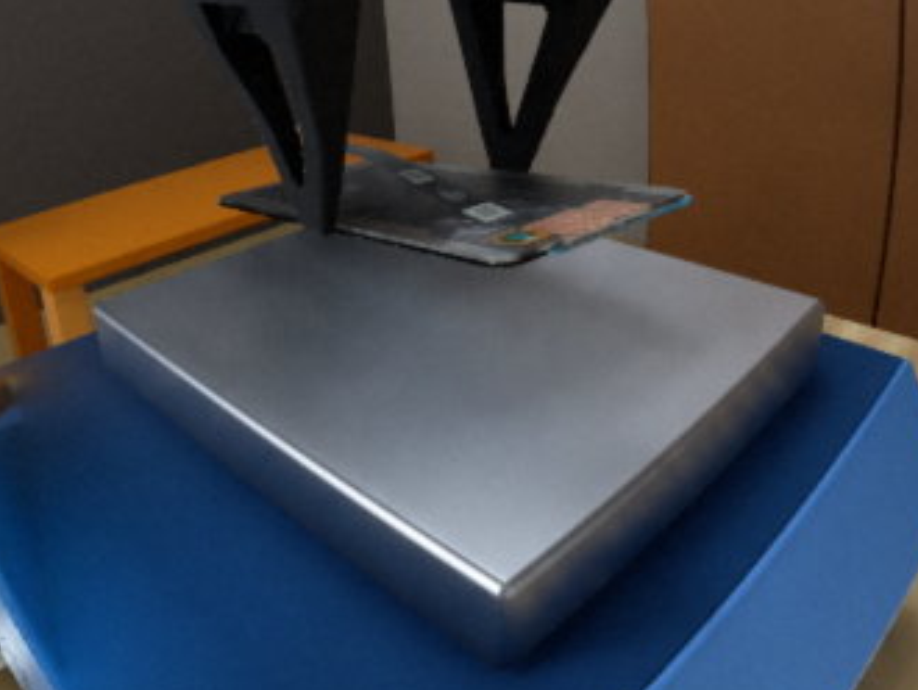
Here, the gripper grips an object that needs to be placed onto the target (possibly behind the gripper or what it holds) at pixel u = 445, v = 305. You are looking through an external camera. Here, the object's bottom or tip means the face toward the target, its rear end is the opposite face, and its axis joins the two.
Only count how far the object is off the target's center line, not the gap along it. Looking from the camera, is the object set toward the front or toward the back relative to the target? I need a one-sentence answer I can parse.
It is set toward the back.

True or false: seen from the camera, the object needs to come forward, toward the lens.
True

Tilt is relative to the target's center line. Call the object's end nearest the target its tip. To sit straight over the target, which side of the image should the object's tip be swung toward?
Left

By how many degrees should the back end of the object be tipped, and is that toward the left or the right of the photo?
4°, toward the right.

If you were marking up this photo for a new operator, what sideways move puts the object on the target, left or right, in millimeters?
Right, 5.3 mm

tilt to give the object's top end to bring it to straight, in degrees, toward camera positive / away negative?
+6°

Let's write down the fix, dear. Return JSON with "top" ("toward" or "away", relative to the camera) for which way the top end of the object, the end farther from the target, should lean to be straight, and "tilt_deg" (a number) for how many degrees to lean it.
{"top": "toward", "tilt_deg": 6}

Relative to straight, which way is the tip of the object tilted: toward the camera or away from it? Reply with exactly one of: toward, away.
toward
